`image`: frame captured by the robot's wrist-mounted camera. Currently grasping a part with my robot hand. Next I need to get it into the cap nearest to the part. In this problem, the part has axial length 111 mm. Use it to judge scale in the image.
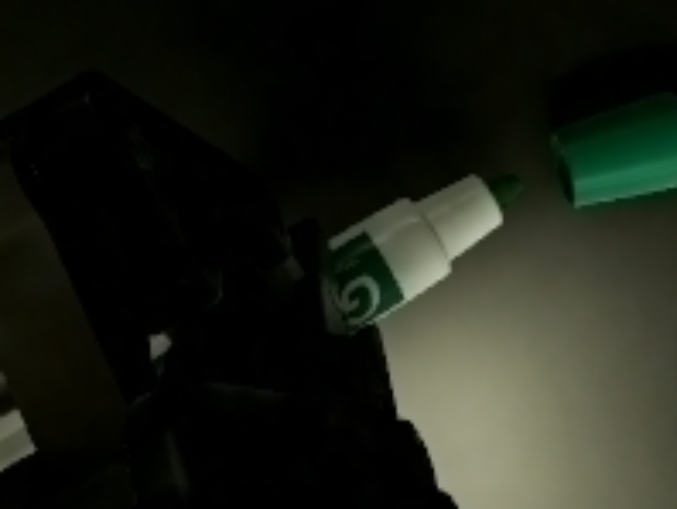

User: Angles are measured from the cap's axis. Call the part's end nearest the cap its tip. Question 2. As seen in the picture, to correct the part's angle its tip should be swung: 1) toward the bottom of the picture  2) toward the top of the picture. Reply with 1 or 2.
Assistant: 1
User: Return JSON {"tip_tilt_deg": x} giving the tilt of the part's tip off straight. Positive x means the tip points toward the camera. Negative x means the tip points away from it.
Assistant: {"tip_tilt_deg": -10}
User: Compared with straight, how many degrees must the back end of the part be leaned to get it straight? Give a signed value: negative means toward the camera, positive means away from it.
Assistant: +10°
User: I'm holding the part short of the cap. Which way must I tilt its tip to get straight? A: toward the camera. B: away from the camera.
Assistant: A
